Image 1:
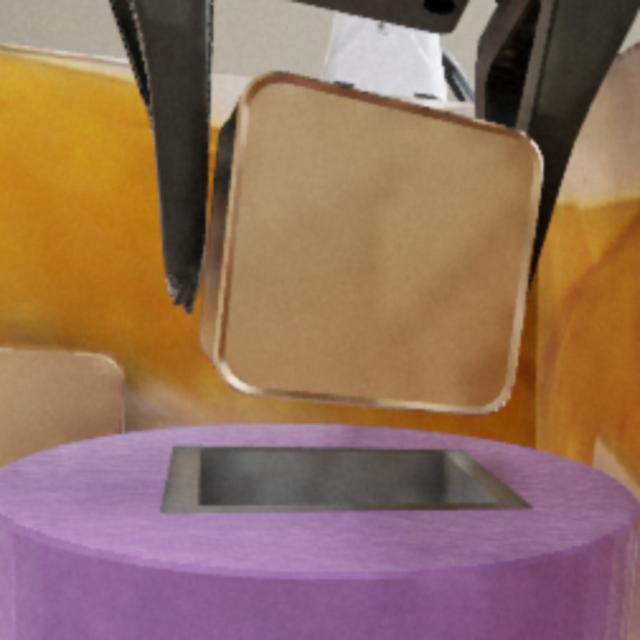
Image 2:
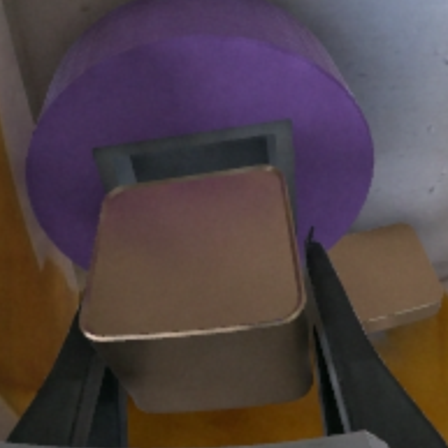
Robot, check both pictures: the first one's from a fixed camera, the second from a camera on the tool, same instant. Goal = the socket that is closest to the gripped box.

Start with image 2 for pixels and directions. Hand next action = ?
Swing the gripped box's tail end 4° to the right, pivoting on its leading end. Roll it 3° clockwise, as seen from its tail end. Move the gripped box 4.0 mm further from the camera. Then push it straight in.
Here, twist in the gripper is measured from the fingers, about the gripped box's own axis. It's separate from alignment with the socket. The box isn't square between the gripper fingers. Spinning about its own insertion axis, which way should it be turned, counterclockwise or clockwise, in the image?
clockwise
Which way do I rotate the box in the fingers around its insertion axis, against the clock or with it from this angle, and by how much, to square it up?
With the clock, 4°
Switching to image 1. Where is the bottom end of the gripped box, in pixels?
(345, 393)
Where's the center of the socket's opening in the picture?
(341, 474)
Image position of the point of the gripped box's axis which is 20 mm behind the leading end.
(359, 277)
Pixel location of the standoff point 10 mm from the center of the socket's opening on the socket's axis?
(344, 420)
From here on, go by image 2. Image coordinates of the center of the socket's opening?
(202, 198)
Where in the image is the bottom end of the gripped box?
(206, 225)
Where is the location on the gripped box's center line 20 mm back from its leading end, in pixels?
(206, 283)
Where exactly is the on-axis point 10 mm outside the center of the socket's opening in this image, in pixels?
(205, 221)
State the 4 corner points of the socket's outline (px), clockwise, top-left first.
(109, 157), (276, 132), (282, 231), (140, 251)
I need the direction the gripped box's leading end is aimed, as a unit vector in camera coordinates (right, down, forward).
[0.02, -0.56, 0.83]
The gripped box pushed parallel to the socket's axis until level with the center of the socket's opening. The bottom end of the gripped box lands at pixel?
(202, 188)
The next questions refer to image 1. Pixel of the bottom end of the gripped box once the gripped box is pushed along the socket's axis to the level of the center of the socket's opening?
(341, 480)
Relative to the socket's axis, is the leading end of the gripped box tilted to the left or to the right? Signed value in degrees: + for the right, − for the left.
-4
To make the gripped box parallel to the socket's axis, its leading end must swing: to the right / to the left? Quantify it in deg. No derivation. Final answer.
4° right
